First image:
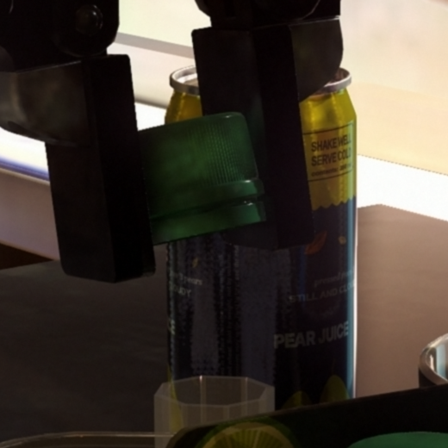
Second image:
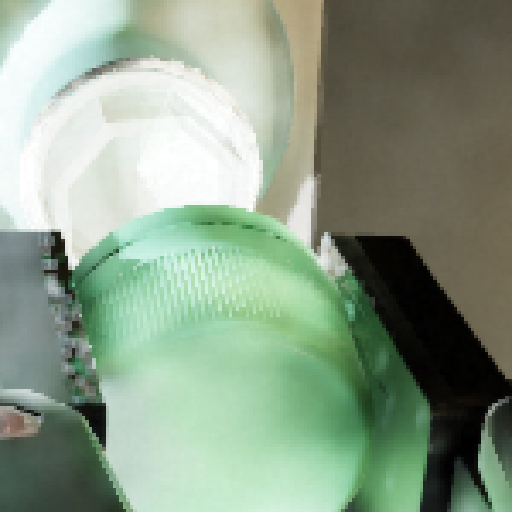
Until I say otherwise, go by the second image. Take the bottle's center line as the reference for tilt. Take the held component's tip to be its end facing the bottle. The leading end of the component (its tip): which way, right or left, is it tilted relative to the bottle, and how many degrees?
Left, 3°
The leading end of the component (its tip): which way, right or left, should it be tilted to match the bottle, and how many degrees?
Right, 3°
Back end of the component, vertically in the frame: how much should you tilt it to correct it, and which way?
17°, up
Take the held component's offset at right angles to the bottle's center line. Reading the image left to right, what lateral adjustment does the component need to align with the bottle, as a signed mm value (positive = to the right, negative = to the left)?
-1 mm
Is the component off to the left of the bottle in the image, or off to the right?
It's off to the right.
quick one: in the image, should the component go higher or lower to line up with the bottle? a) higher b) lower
a
